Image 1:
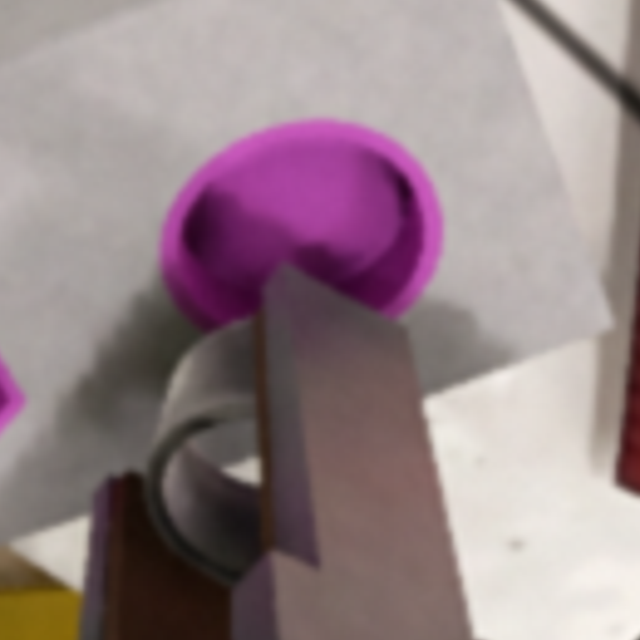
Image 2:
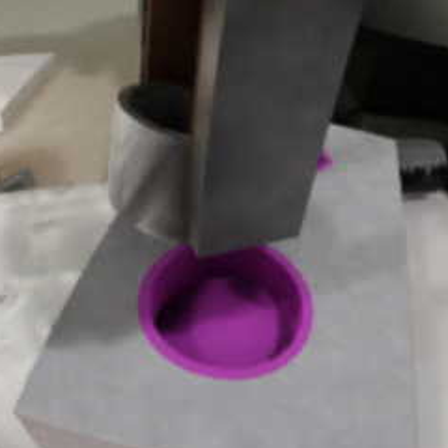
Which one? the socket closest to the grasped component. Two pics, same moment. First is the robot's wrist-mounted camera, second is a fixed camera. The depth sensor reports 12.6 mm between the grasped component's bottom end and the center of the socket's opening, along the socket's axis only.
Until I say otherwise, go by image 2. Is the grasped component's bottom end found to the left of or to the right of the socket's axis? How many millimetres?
left, 10 mm
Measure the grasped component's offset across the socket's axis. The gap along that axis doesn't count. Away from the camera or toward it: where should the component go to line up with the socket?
Toward it
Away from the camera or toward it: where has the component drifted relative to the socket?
Away from it
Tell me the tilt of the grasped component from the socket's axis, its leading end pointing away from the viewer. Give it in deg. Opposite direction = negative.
-8
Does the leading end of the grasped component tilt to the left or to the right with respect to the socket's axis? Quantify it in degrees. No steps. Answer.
left, 10°
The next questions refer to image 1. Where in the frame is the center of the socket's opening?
(300, 241)
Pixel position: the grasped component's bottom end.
(280, 408)
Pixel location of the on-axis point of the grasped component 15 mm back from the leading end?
(261, 486)
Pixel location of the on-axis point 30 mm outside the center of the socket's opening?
(326, 398)
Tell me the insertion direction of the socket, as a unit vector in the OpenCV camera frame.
[-0.05, -0.43, 0.90]
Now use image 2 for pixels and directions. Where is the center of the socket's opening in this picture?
(228, 298)
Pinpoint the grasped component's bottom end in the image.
(177, 201)
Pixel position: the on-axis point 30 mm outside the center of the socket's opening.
(248, 155)
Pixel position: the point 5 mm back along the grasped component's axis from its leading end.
(183, 176)
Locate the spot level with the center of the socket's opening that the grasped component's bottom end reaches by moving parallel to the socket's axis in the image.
(176, 252)
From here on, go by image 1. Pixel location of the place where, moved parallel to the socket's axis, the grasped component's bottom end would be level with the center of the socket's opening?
(271, 345)
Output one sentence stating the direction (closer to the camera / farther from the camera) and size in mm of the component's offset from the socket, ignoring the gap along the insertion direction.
The component is 14 mm farther from the camera.
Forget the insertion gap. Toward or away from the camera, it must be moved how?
Toward the camera
